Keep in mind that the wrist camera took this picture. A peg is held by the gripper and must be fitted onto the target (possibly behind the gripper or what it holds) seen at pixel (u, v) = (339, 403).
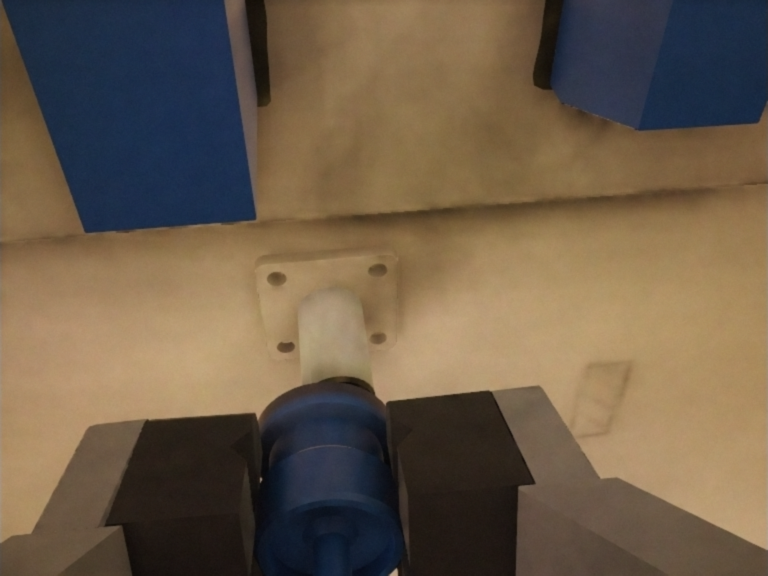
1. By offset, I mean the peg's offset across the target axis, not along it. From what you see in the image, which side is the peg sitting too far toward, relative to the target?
The left
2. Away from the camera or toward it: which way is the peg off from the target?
toward
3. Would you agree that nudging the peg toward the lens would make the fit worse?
Yes
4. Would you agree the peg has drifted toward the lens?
Yes
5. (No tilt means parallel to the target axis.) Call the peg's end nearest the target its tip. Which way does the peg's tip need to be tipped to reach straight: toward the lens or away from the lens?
Toward the lens, by 13°.
